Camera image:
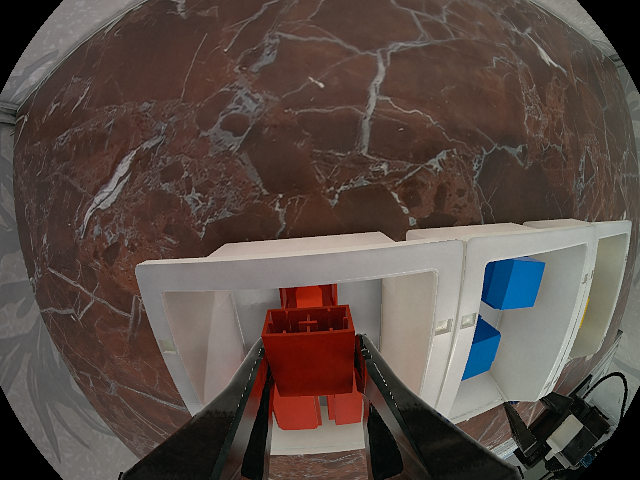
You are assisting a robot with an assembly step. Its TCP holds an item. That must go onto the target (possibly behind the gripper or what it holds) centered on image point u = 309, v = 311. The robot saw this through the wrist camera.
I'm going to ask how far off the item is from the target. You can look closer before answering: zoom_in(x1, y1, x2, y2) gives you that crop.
zoom_in(190, 190, 400, 400)
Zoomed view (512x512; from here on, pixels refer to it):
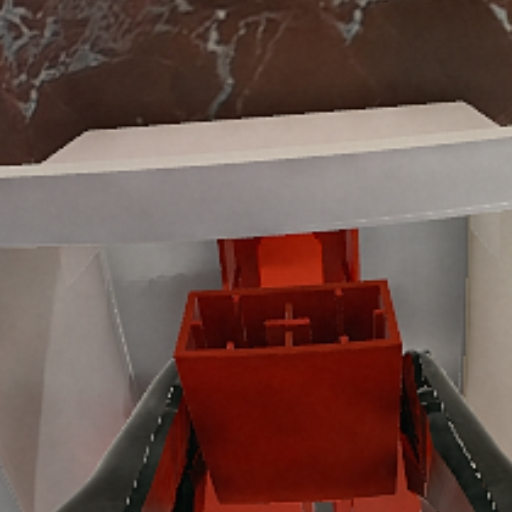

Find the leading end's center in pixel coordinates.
(296,371)

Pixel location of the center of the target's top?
(292,295)

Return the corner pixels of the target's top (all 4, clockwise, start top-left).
(211,201), (358,192), (364,374), (234,383)

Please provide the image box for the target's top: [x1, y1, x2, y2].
[211, 192, 364, 383]

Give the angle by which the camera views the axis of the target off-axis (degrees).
27.2 degrees

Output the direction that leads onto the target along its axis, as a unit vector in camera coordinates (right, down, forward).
[-0.06, -0.18, 0.98]

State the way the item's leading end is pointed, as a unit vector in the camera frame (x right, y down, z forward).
[-0.04, -0.35, 0.94]

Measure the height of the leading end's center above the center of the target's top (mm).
34.9 mm

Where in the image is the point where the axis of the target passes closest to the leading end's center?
(295,383)

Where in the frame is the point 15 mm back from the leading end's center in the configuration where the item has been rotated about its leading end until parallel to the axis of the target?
(299,424)

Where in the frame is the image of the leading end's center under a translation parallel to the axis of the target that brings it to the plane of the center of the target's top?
(293,285)

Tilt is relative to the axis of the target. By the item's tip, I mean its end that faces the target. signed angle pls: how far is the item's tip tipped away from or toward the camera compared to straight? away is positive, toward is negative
-10.0°

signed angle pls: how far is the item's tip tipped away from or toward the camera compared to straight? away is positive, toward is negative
-10.0°

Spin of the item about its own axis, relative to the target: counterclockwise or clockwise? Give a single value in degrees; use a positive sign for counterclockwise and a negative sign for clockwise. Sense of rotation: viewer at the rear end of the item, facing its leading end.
0.8

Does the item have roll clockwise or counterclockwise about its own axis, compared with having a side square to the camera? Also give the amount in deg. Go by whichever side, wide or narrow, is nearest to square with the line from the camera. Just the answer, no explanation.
Counterclockwise, 4.1 degrees

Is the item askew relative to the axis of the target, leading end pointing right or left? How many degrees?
Right, 1.2 degrees

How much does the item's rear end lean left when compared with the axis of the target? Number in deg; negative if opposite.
1.2

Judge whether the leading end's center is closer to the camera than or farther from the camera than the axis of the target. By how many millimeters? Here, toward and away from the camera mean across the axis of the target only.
Closer, 2.7 mm

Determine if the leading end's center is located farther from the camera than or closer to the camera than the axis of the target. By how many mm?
Closer, 2.7 mm
